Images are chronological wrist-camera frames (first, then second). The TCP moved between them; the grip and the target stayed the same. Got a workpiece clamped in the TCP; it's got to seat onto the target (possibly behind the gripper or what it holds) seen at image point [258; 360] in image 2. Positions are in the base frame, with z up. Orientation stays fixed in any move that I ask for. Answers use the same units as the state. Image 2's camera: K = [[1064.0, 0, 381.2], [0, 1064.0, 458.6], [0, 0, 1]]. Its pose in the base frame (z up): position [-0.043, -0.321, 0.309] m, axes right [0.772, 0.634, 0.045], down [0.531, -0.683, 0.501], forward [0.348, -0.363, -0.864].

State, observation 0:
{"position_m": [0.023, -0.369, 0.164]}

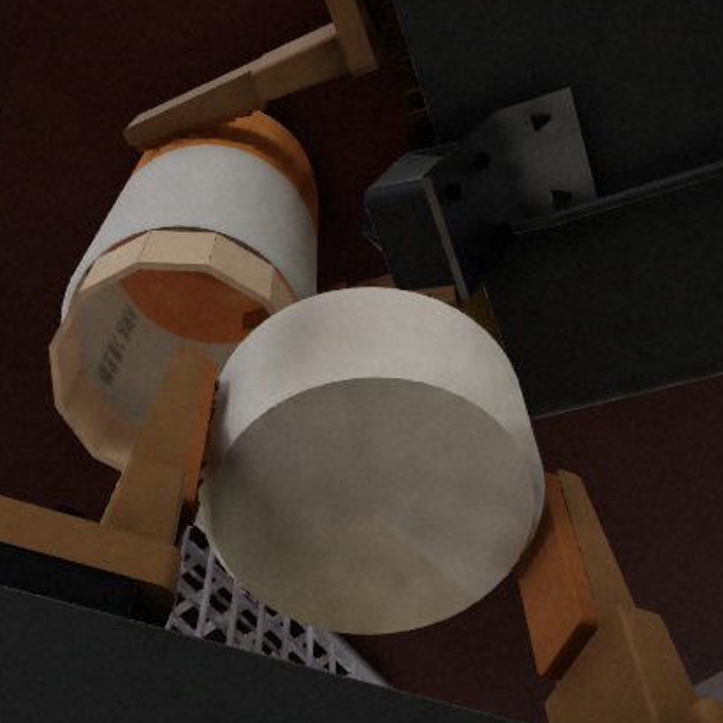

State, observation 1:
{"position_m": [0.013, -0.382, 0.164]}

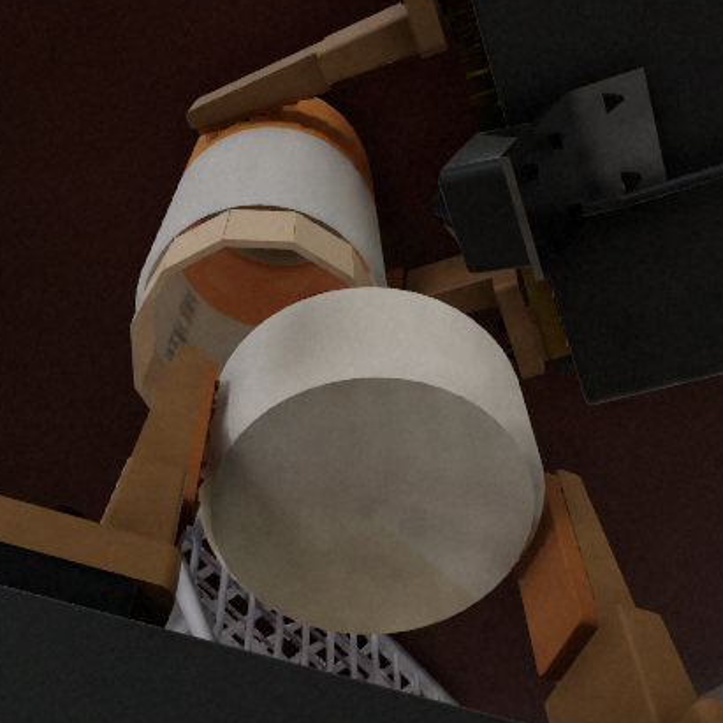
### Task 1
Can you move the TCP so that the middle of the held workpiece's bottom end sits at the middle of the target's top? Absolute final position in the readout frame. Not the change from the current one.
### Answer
[-0.002, -0.395, 0.136]
